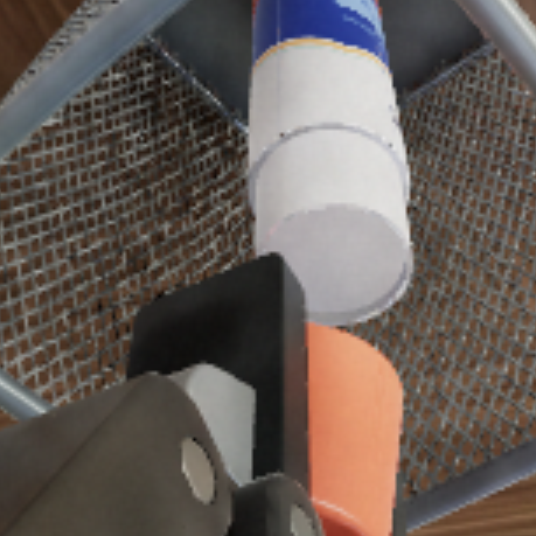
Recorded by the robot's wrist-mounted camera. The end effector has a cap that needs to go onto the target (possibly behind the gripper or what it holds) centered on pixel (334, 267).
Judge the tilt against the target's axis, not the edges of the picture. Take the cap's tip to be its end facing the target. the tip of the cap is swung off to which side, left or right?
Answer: right

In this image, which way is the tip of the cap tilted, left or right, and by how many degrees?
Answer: Right, 8 degrees

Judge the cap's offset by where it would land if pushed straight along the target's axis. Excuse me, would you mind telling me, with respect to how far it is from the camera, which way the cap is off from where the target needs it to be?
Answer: Too far from the camera

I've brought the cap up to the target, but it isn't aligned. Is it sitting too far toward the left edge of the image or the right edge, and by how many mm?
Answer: The left edge, 5 mm

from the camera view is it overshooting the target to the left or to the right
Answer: to the left

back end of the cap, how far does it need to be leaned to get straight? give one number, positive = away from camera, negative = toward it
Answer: -4°

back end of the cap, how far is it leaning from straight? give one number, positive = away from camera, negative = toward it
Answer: +4°

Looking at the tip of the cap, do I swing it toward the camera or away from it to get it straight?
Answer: Away
